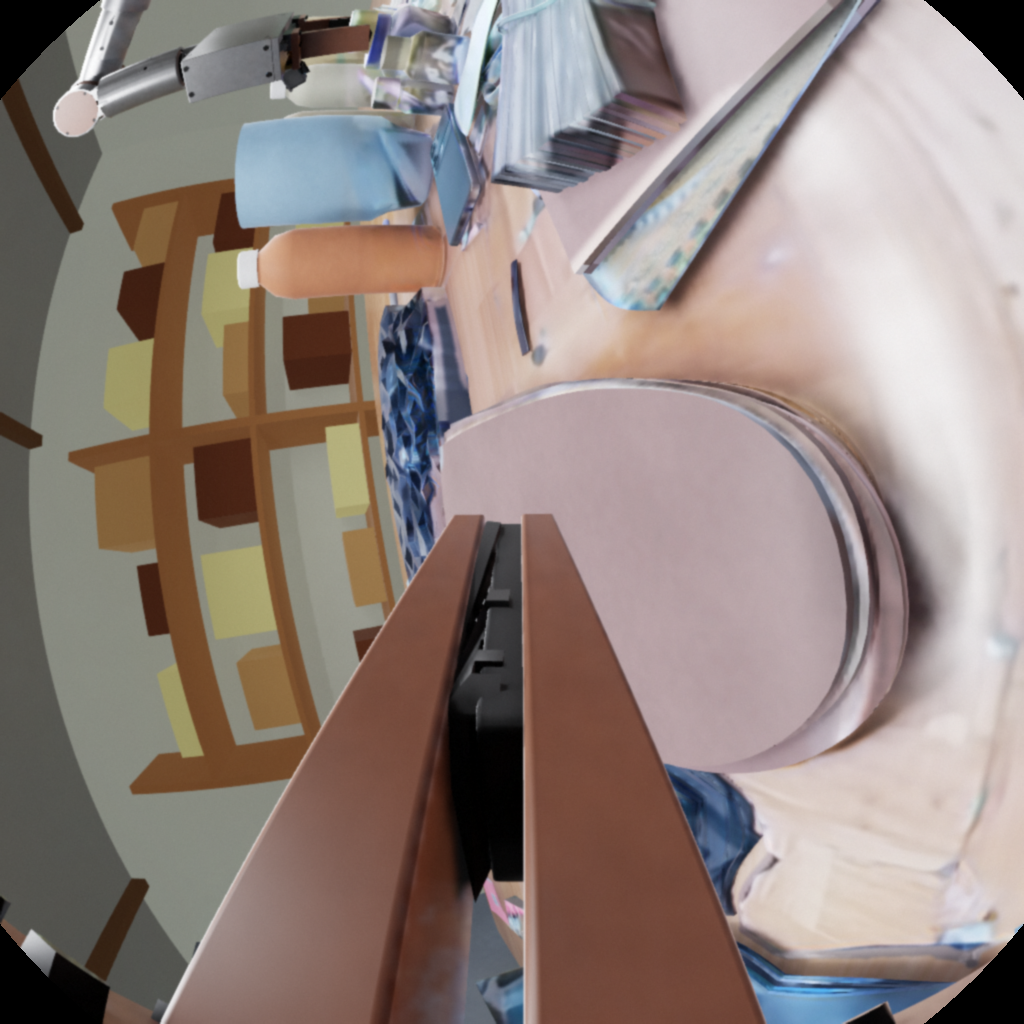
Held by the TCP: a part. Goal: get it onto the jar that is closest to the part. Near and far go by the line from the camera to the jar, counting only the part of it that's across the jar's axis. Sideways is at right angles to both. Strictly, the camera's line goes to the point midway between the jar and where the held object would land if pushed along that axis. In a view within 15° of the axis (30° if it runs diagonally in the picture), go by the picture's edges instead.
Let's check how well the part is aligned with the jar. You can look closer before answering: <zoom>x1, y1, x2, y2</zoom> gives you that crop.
<zoom>320, 0, 420, 100</zoom>
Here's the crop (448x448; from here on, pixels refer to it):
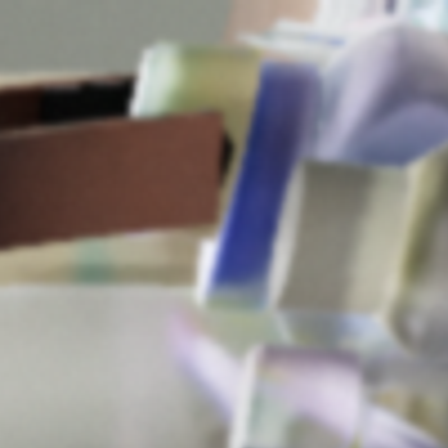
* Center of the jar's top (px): (285, 233)
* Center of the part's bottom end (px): (236, 144)
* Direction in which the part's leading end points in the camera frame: [0.90, -0.14, 0.41]
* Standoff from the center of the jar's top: 13.5 mm
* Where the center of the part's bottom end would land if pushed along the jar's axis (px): (299, 147)
